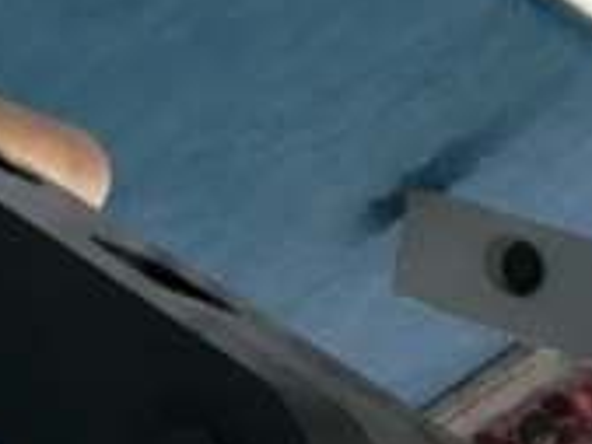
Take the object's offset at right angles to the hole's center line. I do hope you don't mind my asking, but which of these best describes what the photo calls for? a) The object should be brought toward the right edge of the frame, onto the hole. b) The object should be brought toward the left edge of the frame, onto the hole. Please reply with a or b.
a
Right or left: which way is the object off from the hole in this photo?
It's off to the left.
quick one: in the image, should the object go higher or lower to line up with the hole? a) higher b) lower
a
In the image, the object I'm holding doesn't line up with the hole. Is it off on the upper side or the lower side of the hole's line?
lower
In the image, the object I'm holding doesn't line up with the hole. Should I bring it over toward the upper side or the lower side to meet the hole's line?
upper
